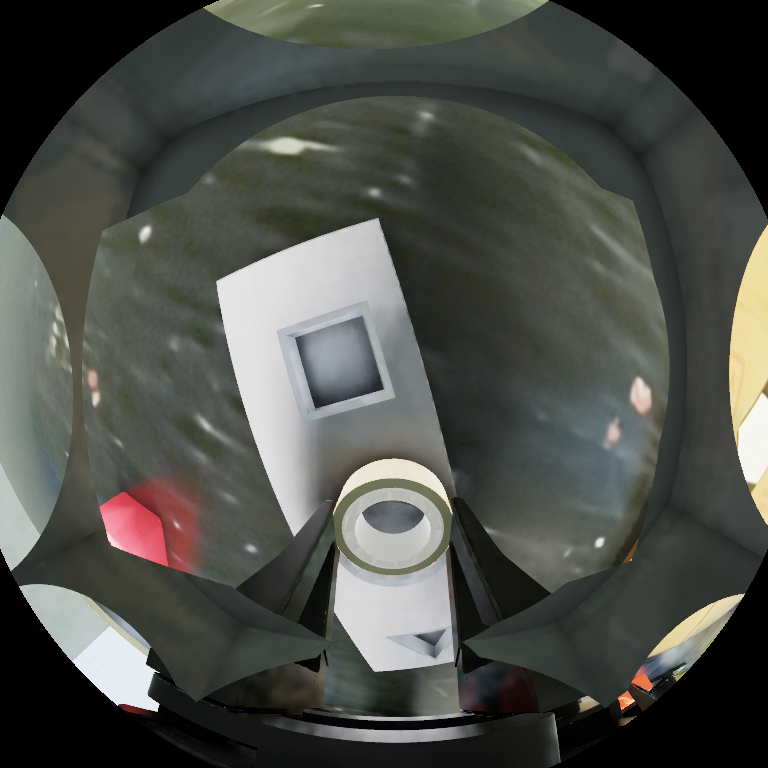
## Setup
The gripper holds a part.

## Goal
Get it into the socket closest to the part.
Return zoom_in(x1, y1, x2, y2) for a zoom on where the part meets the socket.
zoom_in(260, 360, 530, 630)
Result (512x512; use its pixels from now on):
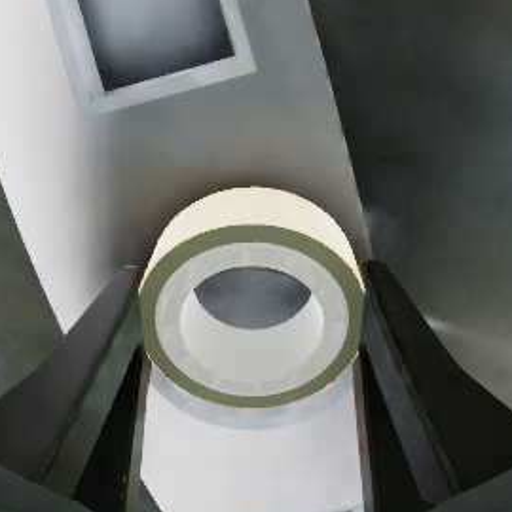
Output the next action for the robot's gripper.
Move the part 19.6 mm away from the viewer. Then slide it straight in.
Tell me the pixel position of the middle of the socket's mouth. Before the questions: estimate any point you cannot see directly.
[250, 351]
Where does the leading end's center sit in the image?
[253, 280]
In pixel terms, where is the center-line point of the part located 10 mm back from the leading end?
[252, 305]
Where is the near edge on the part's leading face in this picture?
[258, 186]
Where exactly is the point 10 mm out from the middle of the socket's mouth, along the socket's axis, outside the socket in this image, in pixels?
[248, 379]
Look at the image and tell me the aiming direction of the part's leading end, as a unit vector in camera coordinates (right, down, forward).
[0.04, -0.09, 1.00]
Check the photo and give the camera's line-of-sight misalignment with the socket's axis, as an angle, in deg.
37°
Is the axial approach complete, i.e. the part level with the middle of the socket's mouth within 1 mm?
yes
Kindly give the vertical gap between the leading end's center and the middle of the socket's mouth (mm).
1.0 mm
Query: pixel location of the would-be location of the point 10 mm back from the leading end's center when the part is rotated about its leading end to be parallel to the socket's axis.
[251, 305]
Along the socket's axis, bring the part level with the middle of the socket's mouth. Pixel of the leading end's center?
[253, 278]
